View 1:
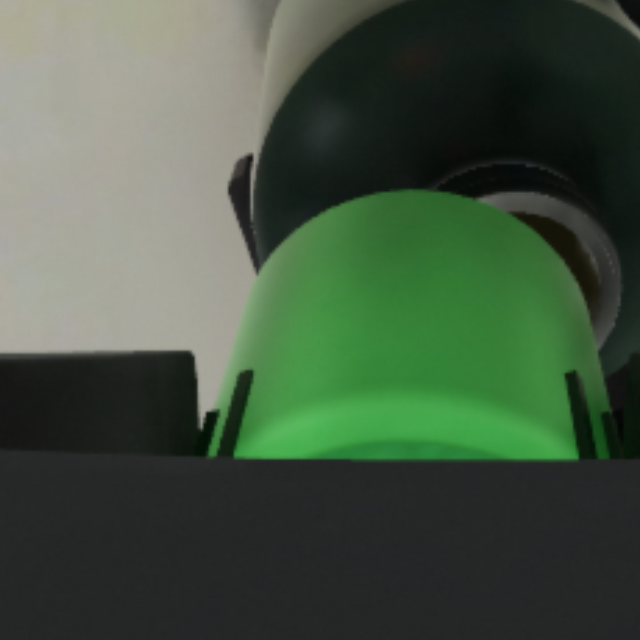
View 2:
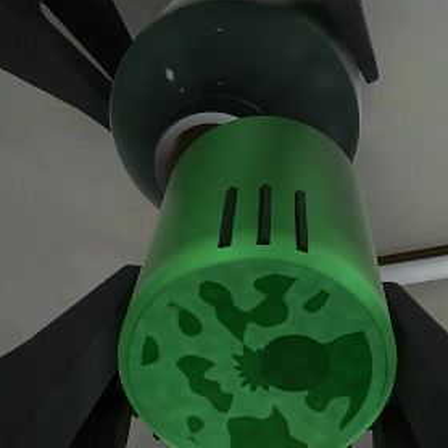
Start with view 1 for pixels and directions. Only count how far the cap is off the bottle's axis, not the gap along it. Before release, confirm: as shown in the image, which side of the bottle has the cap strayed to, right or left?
Left
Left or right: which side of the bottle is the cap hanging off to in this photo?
left
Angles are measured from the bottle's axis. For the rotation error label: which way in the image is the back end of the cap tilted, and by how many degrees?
Left, 5°
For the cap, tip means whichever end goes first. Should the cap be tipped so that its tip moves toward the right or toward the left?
Its tip should move toward the left.
